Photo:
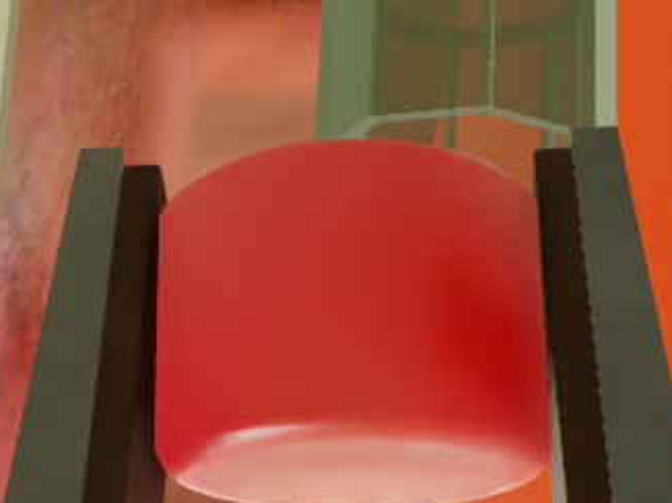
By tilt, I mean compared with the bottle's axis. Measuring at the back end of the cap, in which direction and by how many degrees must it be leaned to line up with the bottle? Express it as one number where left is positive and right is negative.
+4°
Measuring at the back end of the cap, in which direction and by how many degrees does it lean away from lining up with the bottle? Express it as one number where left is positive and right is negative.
-4°
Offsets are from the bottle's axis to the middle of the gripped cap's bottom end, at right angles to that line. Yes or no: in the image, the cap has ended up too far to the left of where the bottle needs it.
Yes
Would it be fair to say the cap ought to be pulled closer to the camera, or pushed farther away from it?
pushed
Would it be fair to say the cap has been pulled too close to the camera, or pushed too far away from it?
pulled
